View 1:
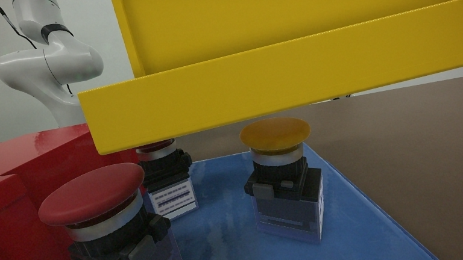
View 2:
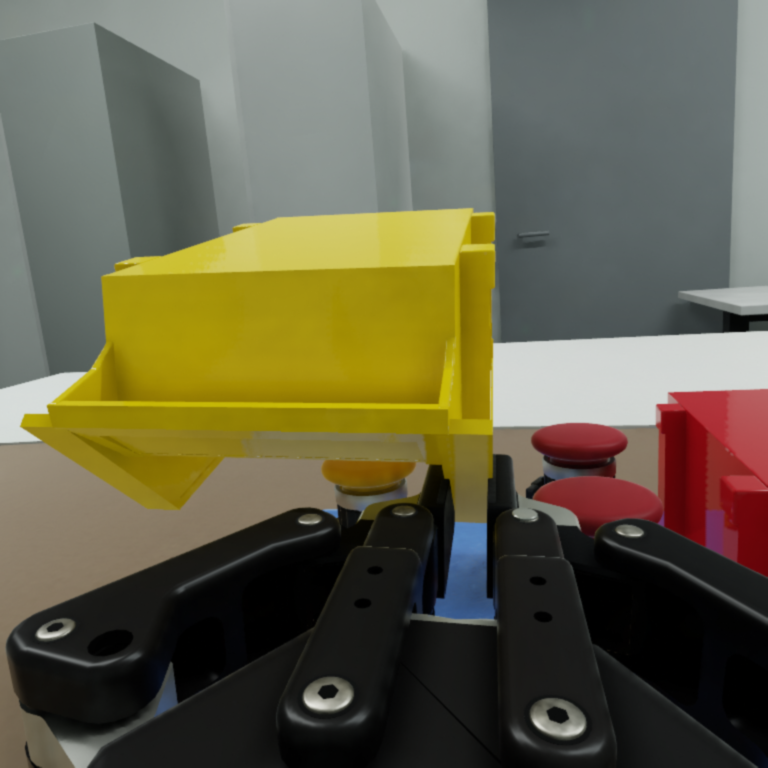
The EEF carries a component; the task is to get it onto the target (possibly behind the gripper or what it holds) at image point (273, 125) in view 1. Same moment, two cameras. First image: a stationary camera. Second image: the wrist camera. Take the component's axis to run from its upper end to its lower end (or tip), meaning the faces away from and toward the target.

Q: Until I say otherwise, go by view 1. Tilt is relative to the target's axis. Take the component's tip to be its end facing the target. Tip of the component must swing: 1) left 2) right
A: 1
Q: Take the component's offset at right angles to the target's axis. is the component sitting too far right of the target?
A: yes
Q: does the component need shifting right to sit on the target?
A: no
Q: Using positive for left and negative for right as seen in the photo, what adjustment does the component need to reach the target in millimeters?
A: +3 mm
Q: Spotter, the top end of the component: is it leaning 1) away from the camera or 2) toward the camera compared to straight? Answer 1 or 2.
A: 1
